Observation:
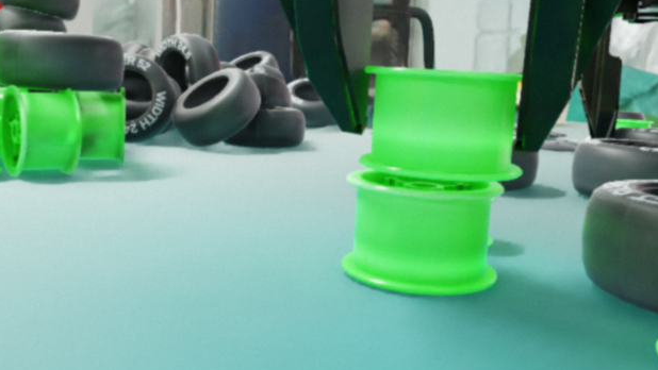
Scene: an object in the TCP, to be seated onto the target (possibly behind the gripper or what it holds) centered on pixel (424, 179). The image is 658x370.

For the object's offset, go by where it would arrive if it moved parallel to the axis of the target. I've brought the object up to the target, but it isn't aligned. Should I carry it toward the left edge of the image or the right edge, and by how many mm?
The left edge, 2.9 mm
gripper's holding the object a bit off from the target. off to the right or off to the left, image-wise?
to the right
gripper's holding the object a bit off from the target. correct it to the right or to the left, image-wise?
to the left
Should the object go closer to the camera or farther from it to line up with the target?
Farther
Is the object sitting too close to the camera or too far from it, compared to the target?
Too close
